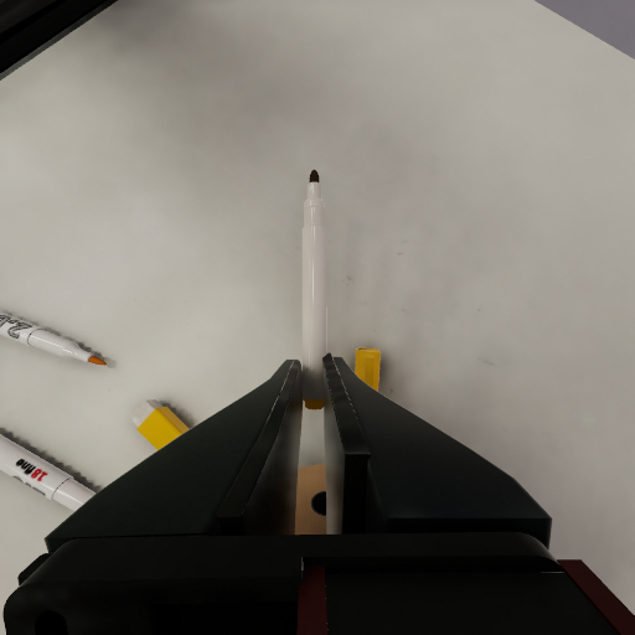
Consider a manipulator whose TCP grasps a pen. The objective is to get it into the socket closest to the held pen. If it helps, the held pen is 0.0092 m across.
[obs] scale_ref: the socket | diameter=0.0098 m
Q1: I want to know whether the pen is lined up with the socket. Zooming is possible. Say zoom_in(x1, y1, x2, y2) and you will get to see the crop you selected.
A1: zoom_in(200, 260, 460, 520)
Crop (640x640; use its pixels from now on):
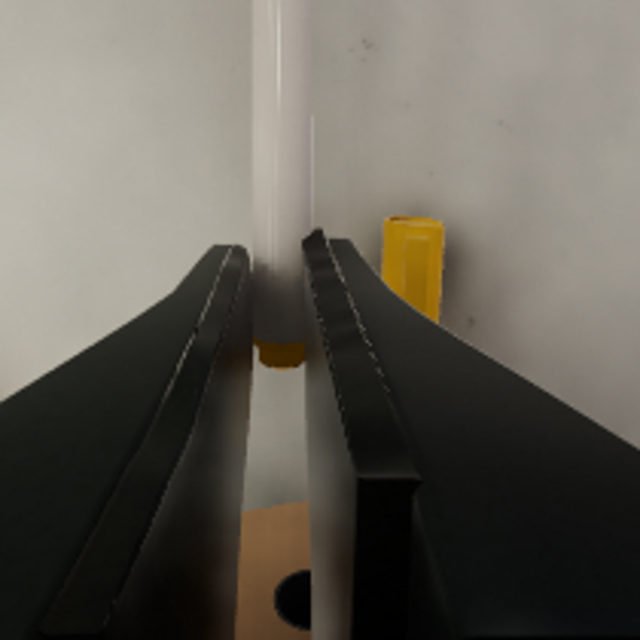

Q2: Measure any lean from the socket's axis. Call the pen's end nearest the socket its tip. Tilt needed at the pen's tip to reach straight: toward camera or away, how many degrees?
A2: Away, 11°

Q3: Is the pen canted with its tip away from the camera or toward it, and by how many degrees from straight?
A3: Tip toward the camera, 11°
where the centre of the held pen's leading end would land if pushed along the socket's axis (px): (286, 556)
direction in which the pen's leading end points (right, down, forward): [0.00, 1.00, 0.03]

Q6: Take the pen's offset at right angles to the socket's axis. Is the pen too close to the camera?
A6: No.
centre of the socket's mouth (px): (309, 598)
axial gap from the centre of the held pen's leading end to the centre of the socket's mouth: 34.6 mm
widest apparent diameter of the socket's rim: 65 px
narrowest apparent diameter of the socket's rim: 54 px
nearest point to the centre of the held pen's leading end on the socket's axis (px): (307, 392)

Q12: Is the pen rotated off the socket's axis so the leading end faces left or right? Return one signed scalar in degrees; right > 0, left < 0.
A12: -1
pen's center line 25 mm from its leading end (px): (282, 198)
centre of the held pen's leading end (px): (282, 362)

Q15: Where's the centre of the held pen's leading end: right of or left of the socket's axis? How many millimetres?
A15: 3.6 mm left

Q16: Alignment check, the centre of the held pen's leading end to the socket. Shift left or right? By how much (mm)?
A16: 3.6 mm right
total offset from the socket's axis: 9.0 mm
